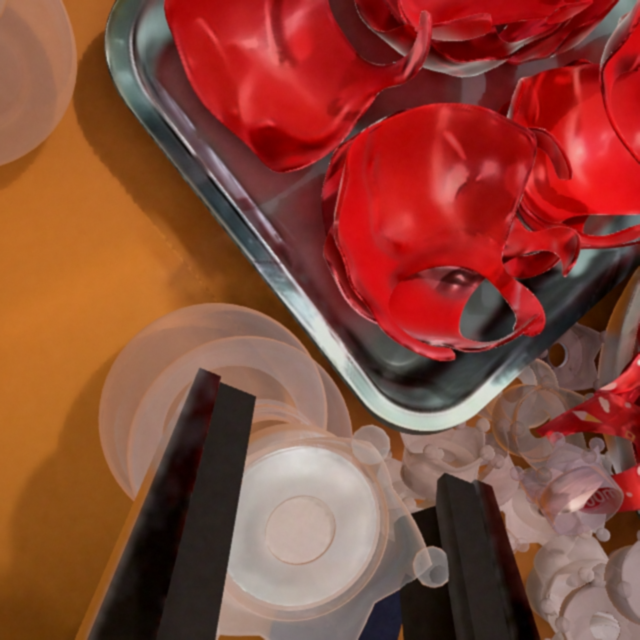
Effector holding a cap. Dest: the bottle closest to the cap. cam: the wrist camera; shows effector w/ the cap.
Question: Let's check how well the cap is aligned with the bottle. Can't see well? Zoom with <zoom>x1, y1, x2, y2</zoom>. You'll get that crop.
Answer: <zoom>150, 360, 430, 640</zoom>
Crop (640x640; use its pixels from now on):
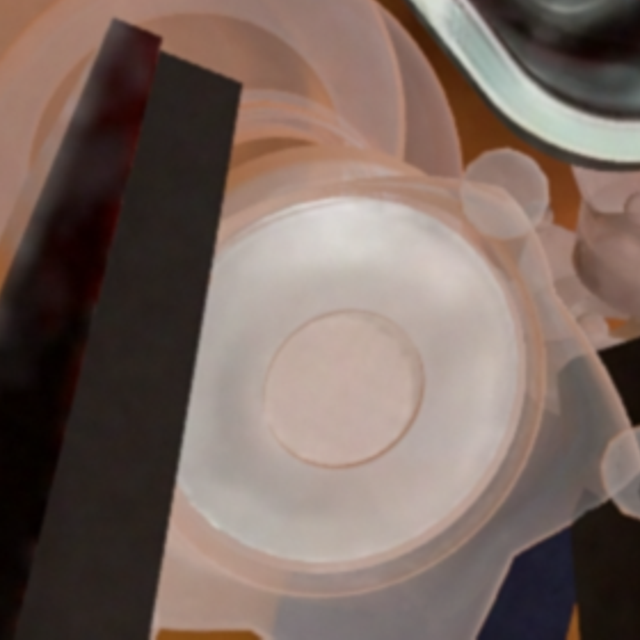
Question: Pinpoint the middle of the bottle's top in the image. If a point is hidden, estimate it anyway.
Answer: [269, 269]
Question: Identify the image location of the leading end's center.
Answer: [318, 330]
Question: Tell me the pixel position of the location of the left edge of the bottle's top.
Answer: [116, 282]
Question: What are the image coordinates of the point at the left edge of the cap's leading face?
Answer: [125, 344]
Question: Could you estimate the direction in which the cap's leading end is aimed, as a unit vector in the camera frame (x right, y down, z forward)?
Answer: [-0.22, -0.06, 0.97]
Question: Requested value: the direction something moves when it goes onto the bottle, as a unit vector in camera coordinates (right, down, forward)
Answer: [-0.30, -0.01, 0.95]
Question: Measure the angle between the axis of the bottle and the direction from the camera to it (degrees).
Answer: 20
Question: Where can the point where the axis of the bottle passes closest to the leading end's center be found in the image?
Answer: [329, 344]
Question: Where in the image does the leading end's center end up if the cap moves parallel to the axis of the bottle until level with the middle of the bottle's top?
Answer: [259, 257]
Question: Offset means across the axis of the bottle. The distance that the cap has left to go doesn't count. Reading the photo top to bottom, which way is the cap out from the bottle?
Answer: Toward the top
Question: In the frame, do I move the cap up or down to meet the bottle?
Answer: down
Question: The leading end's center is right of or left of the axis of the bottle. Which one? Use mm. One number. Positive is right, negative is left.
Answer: -1.2
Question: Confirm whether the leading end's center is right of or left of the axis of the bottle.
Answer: left
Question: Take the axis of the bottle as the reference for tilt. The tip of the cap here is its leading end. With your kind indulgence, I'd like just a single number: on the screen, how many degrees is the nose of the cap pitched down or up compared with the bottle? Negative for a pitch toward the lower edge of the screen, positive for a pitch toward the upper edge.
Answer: +3°
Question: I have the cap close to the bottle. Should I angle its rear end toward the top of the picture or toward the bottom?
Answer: Top
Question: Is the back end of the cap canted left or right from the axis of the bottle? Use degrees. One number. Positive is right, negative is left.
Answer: -5
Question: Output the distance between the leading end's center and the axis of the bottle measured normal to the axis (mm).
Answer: 2.0
